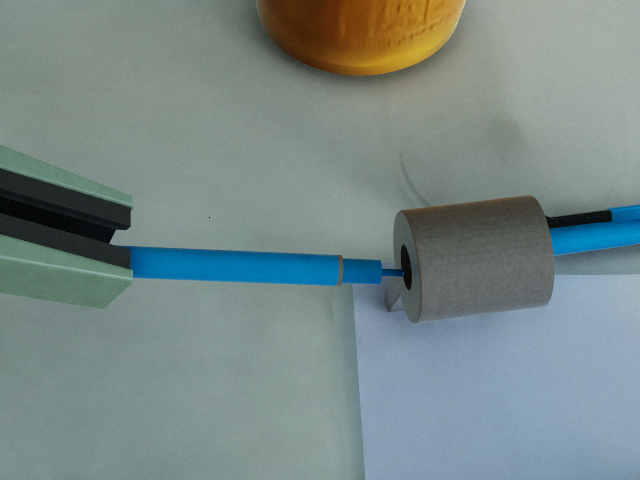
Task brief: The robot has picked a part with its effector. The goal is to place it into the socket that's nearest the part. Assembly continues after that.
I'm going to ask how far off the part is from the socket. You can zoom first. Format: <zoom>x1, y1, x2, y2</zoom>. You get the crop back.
<zoom>300, 210, 450, 360</zoom>
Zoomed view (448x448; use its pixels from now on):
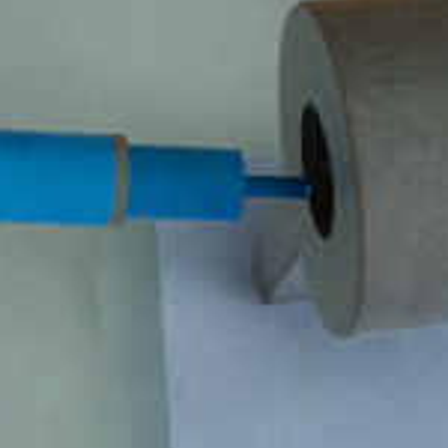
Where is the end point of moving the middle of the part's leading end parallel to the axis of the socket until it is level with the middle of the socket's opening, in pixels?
[319, 188]
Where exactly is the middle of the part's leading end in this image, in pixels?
[312, 188]
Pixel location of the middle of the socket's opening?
[317, 170]
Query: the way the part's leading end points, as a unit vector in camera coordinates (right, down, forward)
[0.99, 0.04, 0.16]
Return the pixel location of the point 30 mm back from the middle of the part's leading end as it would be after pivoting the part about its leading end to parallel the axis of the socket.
[65, 220]
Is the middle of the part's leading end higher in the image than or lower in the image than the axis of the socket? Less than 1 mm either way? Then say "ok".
lower
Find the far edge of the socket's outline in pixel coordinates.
[303, 172]
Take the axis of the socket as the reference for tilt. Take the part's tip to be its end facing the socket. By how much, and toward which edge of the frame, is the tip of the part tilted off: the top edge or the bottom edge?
9° toward the bottom edge
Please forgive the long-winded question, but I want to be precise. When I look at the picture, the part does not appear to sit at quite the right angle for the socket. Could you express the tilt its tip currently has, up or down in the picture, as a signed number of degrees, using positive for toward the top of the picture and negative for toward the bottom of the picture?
-9°
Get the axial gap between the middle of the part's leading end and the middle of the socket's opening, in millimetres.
1 mm
